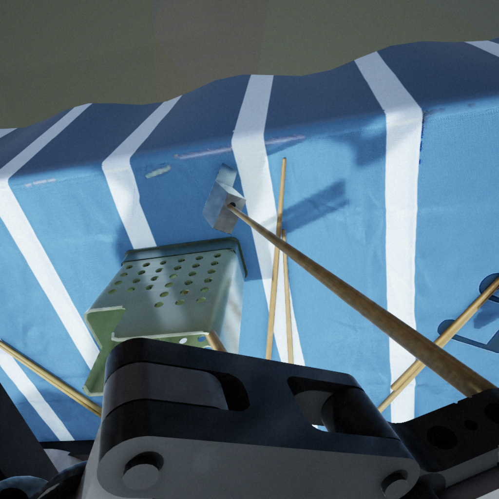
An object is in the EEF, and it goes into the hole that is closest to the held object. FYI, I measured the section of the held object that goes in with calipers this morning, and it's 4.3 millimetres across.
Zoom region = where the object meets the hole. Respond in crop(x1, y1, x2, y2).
crop(160, 150, 260, 250)
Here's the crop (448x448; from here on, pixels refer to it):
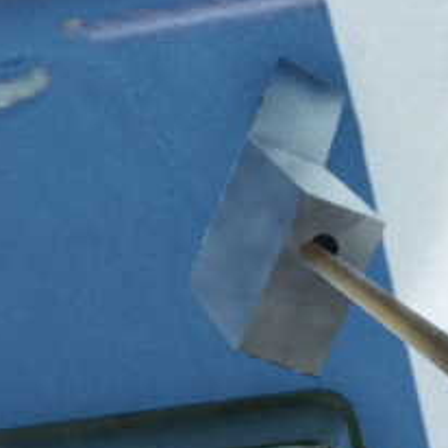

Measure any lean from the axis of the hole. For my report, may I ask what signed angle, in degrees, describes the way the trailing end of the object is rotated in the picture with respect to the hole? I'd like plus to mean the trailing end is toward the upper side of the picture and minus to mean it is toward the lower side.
+3°

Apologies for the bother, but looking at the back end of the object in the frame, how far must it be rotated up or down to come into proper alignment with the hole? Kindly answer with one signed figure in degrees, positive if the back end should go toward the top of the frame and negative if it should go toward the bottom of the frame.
-3°

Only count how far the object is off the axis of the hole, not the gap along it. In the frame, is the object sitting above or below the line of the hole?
Above

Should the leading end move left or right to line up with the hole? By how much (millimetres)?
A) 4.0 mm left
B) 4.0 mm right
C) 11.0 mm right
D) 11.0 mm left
B

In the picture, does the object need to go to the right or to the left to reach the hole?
It needs to go to the right.
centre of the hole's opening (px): [322, 249]
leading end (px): [305, 248]
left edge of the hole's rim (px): [307, 251]
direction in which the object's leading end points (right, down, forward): [-0.38, -0.34, 0.86]
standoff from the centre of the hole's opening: 2.4 mm
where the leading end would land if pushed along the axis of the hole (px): [301, 244]
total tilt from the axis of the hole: 4 deg
